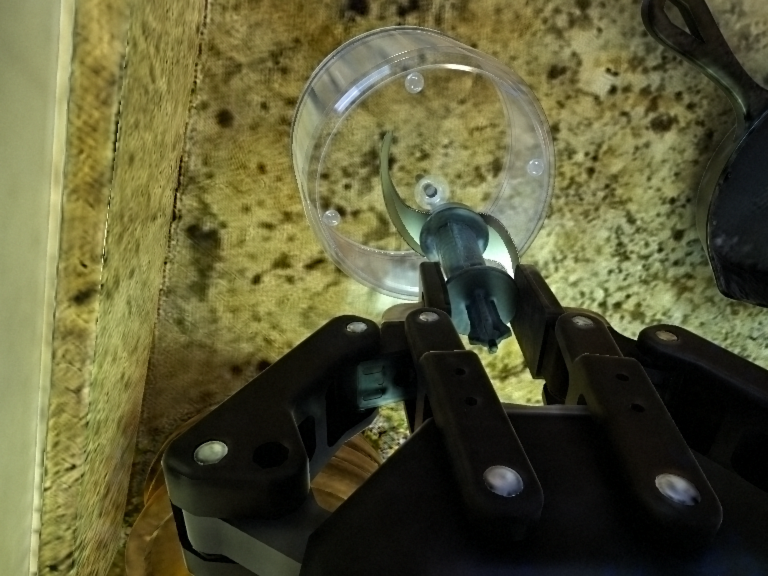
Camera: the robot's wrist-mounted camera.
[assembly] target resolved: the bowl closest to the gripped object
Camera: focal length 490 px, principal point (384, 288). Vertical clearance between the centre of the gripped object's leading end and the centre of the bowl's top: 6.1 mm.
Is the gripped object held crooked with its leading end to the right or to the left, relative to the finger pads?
left

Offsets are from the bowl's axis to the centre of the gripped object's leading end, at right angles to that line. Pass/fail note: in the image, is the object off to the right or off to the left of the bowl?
Off to the right

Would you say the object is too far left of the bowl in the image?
No

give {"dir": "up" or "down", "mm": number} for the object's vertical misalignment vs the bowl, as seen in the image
{"dir": "down", "mm": 14.5}

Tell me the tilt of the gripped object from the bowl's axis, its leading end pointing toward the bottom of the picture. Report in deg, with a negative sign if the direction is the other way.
-7

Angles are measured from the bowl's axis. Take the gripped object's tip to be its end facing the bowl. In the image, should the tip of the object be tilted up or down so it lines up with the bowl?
down

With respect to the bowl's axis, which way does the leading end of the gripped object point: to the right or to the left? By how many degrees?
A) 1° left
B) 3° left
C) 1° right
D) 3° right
D

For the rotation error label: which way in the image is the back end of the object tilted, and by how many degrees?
Left, 3°

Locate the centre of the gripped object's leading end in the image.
(450, 229)

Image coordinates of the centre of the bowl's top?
(436, 192)

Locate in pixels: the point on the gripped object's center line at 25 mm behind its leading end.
(460, 257)

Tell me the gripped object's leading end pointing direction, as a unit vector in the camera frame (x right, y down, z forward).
[-0.03, -0.54, 0.84]

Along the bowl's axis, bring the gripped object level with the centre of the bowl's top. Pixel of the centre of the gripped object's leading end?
(448, 224)

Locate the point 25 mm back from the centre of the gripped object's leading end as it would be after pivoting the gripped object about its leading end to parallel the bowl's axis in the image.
(464, 250)

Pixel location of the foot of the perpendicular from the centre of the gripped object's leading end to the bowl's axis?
(438, 196)
